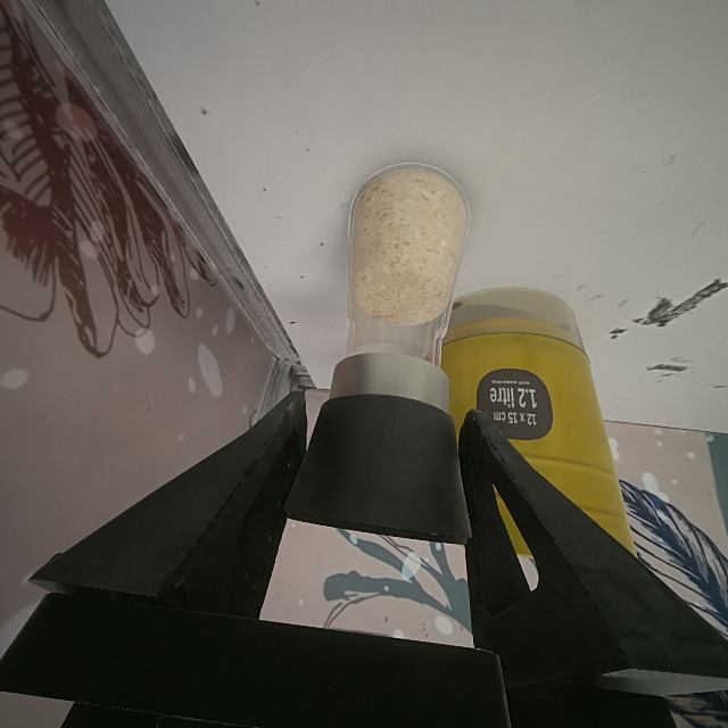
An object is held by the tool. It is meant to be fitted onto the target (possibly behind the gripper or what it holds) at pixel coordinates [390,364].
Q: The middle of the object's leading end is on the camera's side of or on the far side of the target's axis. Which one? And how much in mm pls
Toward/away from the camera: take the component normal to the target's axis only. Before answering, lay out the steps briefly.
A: Leading end at (390, 378), target at (390, 364)
Gap along the axis ≈ 5.8 mm
Pushed straight on, it lands at (391, 366)
Its miss has a component of 1.8 px away from the camera
Scale that way ≈ 1.04 px/mm
Offset = 1.8 / 1.04 = 1.7 mm
=> far side, 1.7 mm

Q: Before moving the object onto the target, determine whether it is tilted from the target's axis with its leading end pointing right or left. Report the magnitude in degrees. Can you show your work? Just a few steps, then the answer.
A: Leading end at (390, 378)
50 mm back along its center line: (376, 511)
If it were straight, that would be at (374, 510)
The difference has a component of 2.3 px right
At about 2.9 px/mm, that's 2.3 / 2.9 = 0.8 mm
Its rear end leans asin(0.8 / 50) = 1° that way, so its leading end points left
=> left, 1°

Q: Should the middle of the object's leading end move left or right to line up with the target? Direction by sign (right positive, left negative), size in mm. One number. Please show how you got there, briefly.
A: Leading end at (390, 378), target at (390, 364)
Gap along the axis ≈ 5.8 mm
Pushed straight on, it lands at (391, 366)
Its miss has a component of 1.0 px right
Scale that way ≈ 2.4 px/mm
Offset = 1.0 / 2.4 = 0.4 mm
=> -0.4
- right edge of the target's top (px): (440, 370)
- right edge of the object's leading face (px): (447, 385)
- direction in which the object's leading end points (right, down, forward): [0.13, -0.90, 0.42]
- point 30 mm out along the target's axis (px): (382, 435)
